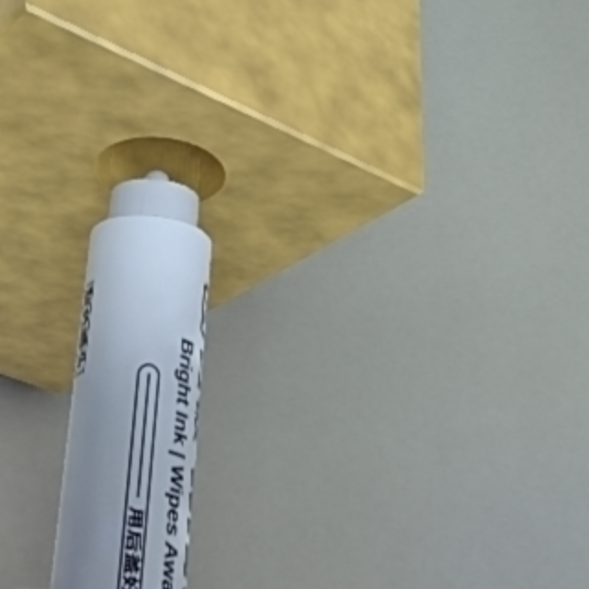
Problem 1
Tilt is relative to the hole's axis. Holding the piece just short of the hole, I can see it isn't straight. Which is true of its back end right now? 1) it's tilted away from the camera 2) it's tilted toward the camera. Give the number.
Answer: 1

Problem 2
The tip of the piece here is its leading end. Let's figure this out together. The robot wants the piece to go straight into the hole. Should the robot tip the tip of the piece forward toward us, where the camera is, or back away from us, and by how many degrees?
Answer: Back away from us, 7 degrees.

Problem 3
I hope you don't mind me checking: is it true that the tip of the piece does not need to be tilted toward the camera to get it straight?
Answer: Yes

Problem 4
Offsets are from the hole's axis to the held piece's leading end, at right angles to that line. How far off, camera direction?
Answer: 4.2 mm too close to the camera.

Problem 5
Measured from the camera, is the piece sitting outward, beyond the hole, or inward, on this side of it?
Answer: Inward
